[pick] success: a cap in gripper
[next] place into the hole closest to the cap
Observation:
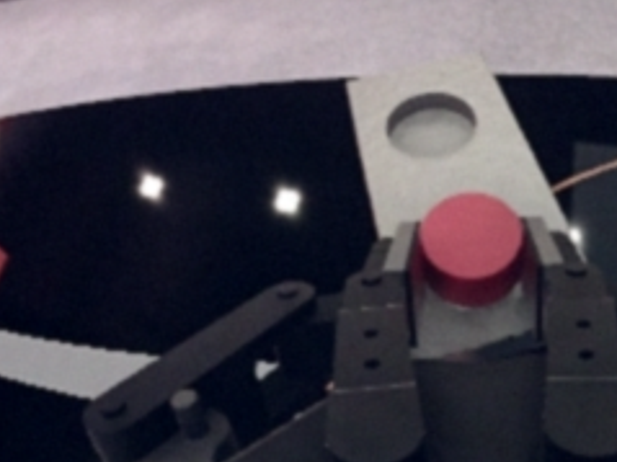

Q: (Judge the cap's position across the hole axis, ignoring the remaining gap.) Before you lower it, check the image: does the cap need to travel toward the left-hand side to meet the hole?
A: No
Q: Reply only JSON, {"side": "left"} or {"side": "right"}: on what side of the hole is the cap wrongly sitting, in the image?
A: {"side": "left"}
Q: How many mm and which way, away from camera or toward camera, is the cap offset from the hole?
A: 5.9 mm toward the camera.
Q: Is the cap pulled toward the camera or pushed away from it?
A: pulled
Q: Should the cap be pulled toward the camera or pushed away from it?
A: pushed
